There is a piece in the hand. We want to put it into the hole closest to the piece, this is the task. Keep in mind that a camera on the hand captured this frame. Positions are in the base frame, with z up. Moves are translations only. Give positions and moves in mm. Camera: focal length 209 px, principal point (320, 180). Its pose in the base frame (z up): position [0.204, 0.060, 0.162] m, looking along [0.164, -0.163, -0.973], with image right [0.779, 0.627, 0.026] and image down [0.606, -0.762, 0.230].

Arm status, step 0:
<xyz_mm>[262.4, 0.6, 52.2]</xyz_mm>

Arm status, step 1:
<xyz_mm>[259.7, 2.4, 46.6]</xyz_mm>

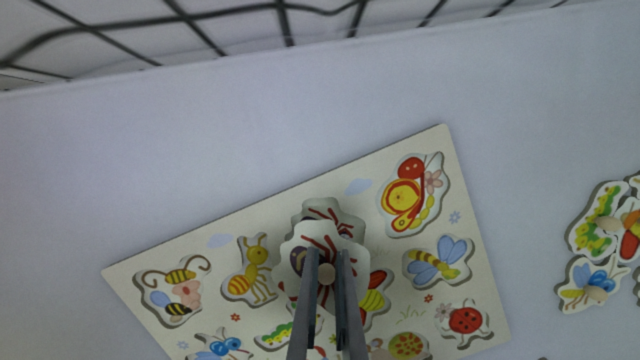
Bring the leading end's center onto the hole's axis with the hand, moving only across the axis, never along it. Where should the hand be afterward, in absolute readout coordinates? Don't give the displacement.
[258.7, 11.0, 46.6]

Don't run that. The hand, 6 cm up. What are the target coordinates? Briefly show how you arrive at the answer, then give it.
Now at [259.7, 2.4, 46.6]
Move by [0.0, 0.0, 60.0]
x: 259.7 + 0.0 = 259.7
y: 2.4 + 0.0 = 2.4
z: 46.6 + 60.0 = 106.6
So: [259.7, 2.4, 106.6]

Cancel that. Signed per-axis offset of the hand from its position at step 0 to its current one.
[-2.7, 1.8, -5.6]
